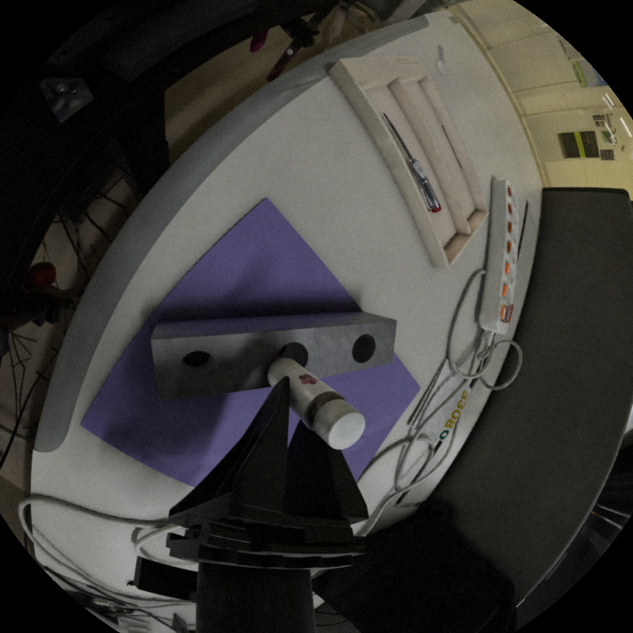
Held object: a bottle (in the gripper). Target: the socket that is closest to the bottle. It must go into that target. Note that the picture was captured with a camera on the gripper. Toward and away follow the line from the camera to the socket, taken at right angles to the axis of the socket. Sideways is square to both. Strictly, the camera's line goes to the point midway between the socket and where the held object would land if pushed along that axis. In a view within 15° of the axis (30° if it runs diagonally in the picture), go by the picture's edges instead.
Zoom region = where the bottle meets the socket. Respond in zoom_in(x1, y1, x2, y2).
zoom_in(210, 310, 370, 470)
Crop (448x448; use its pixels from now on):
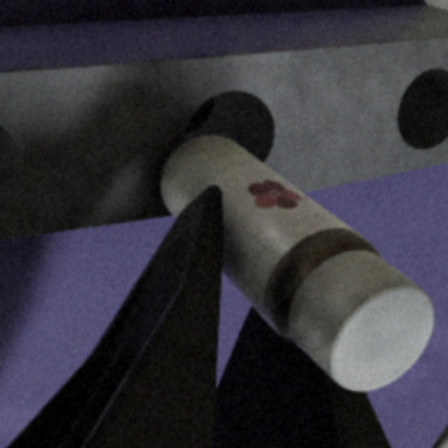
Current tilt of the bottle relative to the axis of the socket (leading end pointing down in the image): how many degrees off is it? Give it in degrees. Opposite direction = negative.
0
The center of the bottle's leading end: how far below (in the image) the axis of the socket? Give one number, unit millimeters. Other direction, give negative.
12
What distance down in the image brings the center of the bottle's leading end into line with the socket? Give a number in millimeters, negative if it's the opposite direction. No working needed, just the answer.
-12
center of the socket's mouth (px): (230, 138)
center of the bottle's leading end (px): (202, 177)
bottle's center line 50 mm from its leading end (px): (301, 268)
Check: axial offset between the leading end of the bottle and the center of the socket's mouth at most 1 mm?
yes
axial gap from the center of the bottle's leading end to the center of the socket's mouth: 1 mm
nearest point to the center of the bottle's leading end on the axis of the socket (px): (231, 139)
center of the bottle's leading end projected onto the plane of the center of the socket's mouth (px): (201, 176)
